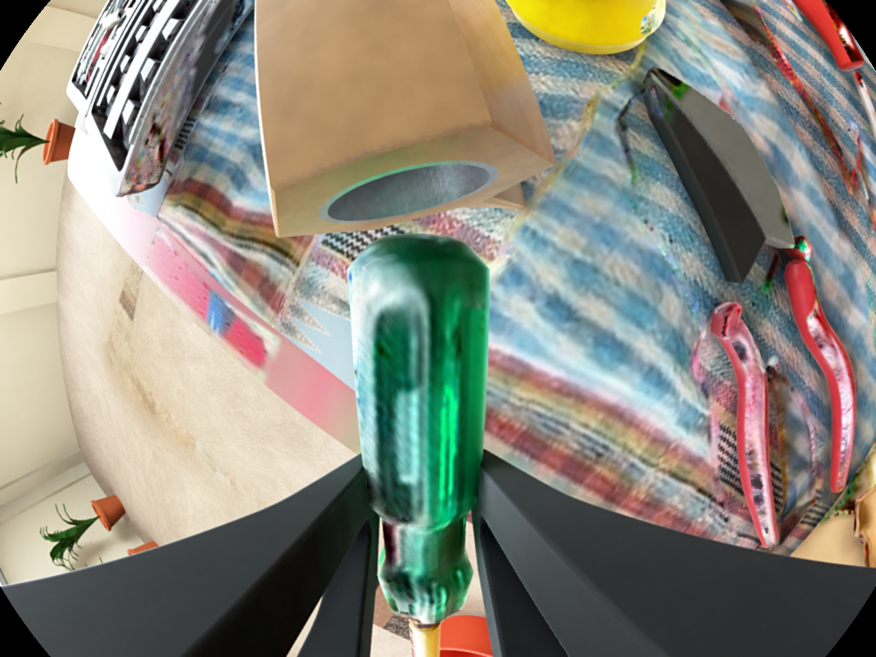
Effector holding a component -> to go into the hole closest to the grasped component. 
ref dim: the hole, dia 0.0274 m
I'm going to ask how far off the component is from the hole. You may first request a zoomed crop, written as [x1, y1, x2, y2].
[140, 117, 680, 657]
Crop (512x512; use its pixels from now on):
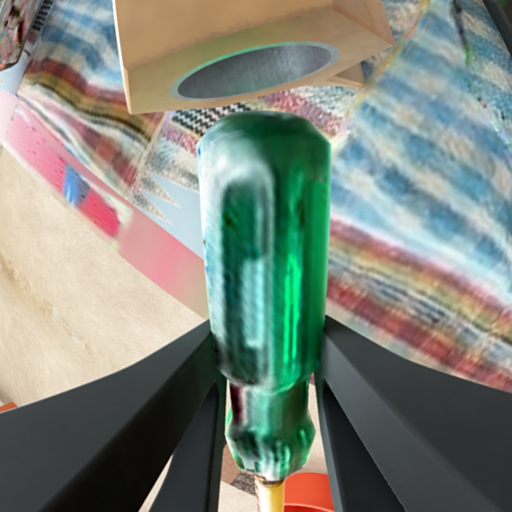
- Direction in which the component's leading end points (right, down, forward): [0.00, -0.99, -0.12]
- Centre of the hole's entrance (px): [254, 75]
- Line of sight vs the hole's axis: 76°
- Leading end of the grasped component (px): [263, 115]

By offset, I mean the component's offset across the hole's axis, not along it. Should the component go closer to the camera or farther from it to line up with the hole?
Closer

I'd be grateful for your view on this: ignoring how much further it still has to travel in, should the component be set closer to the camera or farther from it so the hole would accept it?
closer
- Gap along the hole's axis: 7.2 mm

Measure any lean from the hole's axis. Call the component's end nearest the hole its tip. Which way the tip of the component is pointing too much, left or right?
It points too much to the right.
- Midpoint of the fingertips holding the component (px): [269, 339]

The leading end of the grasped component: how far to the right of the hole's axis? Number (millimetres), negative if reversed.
-0.2

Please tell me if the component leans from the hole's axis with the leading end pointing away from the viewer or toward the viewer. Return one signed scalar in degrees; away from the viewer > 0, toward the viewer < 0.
+1
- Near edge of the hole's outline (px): [249, 51]
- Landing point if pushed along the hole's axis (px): [254, 77]
